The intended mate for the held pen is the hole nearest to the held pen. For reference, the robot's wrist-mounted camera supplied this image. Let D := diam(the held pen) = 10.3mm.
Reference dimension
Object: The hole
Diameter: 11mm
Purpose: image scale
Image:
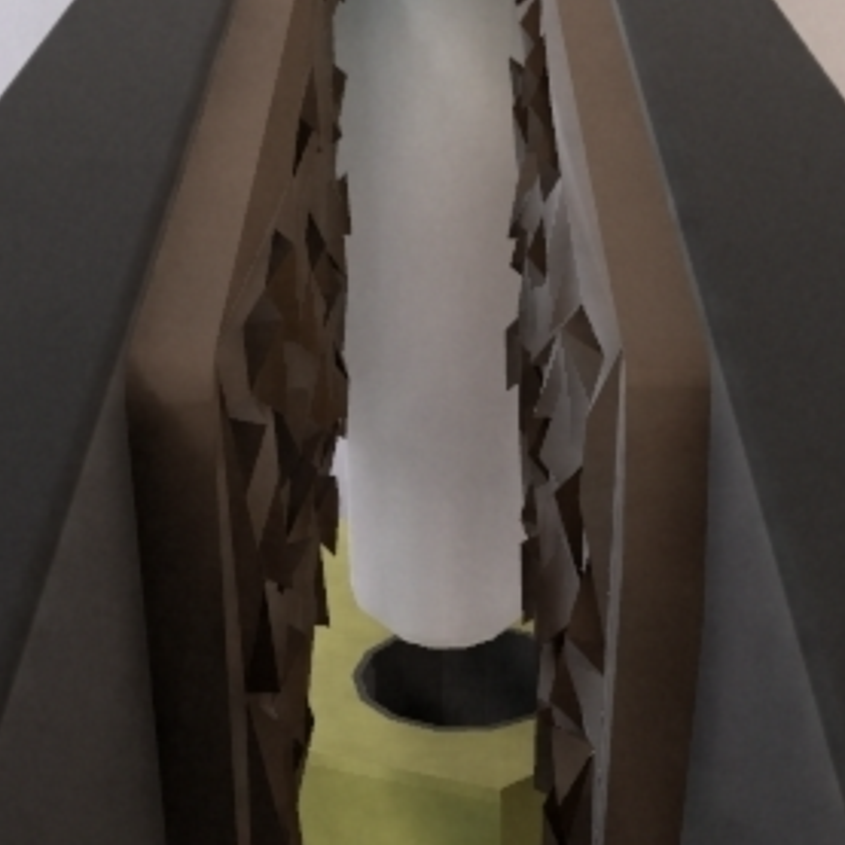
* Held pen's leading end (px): [448, 614]
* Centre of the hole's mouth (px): [463, 673]
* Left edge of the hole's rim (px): [360, 675]
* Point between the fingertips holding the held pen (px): [428, 90]
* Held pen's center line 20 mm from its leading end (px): [441, 260]
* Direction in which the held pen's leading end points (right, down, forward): [0.01, 0.96, 0.29]
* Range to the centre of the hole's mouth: 9.3 cm
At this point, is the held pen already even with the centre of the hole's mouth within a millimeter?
No
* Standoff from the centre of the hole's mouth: 3.5 mm
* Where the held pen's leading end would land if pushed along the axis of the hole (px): [449, 674]
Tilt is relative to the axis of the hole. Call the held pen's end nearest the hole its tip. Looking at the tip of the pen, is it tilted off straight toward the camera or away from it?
Away
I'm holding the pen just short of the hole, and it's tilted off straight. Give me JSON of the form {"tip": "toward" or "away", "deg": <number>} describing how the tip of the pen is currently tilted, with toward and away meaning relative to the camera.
{"tip": "away", "deg": 7}
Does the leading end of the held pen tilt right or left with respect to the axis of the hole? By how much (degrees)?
0°
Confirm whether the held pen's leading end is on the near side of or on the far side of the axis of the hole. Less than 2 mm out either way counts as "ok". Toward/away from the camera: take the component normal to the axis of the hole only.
ok
